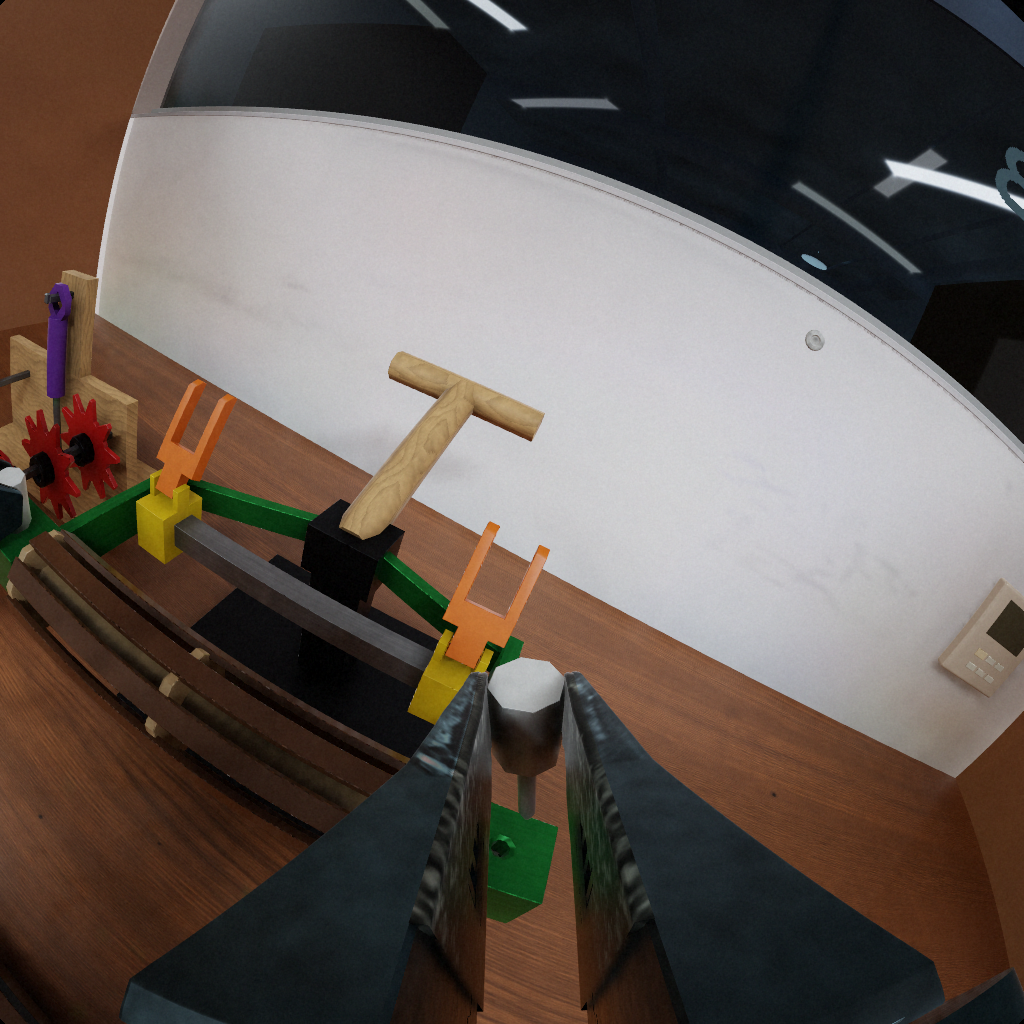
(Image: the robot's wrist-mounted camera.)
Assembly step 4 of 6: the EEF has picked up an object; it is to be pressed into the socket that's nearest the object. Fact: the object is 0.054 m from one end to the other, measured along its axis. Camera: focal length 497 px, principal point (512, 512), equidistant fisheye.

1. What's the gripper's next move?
Swing the object's rear end 23 degrees to the right and 3 degrees toward the bottom of the picture, pivoting on its leading end. Shift the object 2 mm toward the bottom of the picture. Then guide it straight in.
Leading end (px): (527, 817)
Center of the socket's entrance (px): (502, 847)
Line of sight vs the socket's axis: 30 degrees
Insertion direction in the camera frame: [-0.37, 0.81, 0.45]
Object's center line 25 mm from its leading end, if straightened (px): (569, 774)
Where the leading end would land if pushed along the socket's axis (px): (500, 842)
